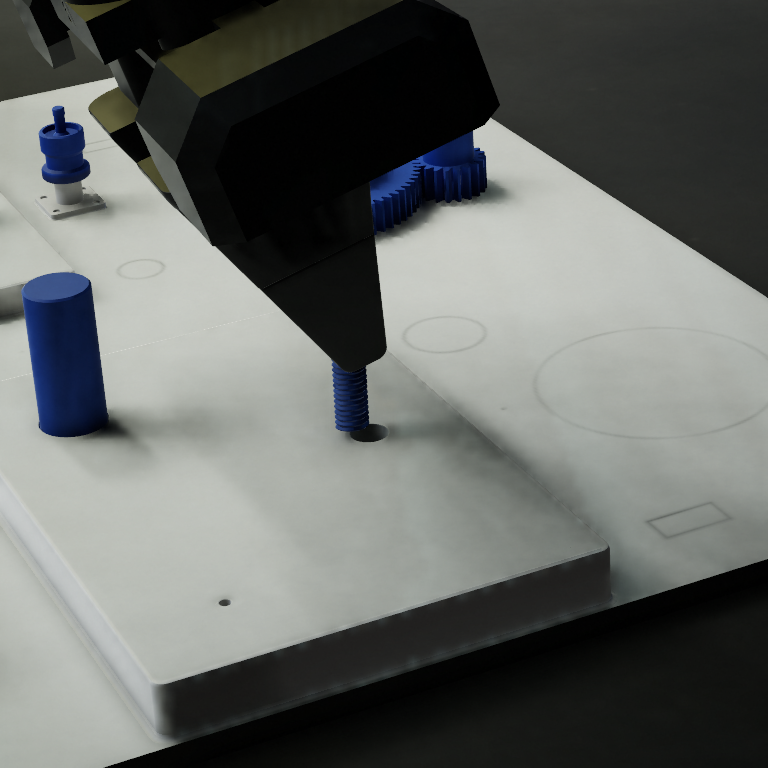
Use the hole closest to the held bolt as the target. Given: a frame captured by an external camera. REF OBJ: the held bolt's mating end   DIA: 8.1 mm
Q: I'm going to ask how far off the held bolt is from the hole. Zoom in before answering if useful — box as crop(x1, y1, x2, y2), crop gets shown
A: crop(280, 310, 420, 450)
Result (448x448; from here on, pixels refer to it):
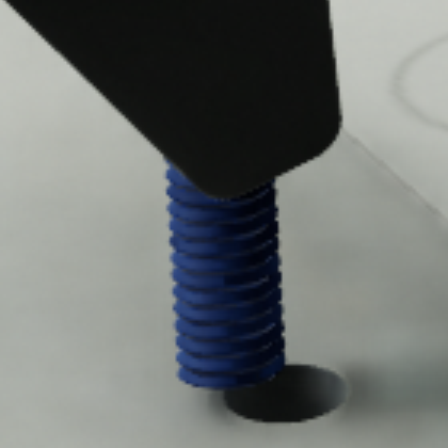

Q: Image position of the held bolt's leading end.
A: (231, 369)

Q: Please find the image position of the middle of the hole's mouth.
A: (286, 392)

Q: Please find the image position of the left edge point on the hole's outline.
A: (225, 396)

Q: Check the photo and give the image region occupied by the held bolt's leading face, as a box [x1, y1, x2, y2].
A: [176, 349, 286, 390]

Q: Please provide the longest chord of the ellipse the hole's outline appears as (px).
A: 122 px

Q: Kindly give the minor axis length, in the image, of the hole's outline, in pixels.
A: 56 px

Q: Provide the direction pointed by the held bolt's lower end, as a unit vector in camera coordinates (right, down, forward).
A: [0.05, 0.93, 0.35]

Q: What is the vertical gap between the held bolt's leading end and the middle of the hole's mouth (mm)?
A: 2.1 mm

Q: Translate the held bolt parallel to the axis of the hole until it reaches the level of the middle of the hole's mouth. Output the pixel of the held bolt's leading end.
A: (233, 394)

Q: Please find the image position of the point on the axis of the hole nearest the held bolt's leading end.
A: (284, 367)

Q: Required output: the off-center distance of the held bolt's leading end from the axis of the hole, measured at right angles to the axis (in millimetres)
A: 3.9 mm
